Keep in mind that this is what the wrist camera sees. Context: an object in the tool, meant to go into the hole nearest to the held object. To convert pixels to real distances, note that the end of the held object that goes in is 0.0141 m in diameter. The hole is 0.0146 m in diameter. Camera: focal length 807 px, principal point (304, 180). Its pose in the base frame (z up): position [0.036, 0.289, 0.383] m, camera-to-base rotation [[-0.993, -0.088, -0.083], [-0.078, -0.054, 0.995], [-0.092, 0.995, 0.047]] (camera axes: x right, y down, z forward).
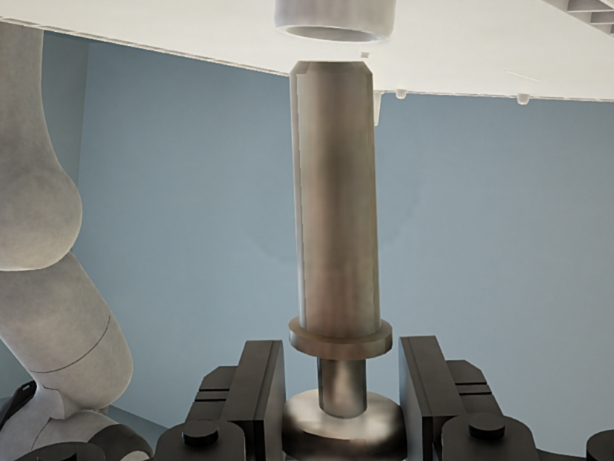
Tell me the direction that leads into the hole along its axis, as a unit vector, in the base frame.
[0.00, 0.00, -1.00]
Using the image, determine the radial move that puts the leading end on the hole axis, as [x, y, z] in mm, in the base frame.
[-0.1, 1.7, 0.0]
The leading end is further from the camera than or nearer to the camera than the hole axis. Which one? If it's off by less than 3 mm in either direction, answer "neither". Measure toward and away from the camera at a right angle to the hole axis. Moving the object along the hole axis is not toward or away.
neither
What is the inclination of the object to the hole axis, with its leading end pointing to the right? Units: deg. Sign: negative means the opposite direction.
-6
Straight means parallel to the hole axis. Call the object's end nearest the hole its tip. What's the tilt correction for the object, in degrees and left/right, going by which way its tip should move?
6° right
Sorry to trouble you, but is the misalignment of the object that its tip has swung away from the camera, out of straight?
No
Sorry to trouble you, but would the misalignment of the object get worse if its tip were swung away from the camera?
No
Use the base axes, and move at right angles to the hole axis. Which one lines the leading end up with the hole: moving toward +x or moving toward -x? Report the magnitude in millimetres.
0.1 mm -x
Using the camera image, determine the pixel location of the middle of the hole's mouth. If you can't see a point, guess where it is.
(332, 34)
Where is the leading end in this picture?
(330, 58)
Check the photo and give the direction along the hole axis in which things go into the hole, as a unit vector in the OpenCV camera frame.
[0.09, -0.99, -0.05]
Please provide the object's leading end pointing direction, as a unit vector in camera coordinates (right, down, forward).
[-0.01, -0.97, -0.24]
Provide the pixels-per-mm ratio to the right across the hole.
6.0
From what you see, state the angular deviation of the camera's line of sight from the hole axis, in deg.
82
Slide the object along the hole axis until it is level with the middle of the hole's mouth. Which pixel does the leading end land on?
(332, 33)
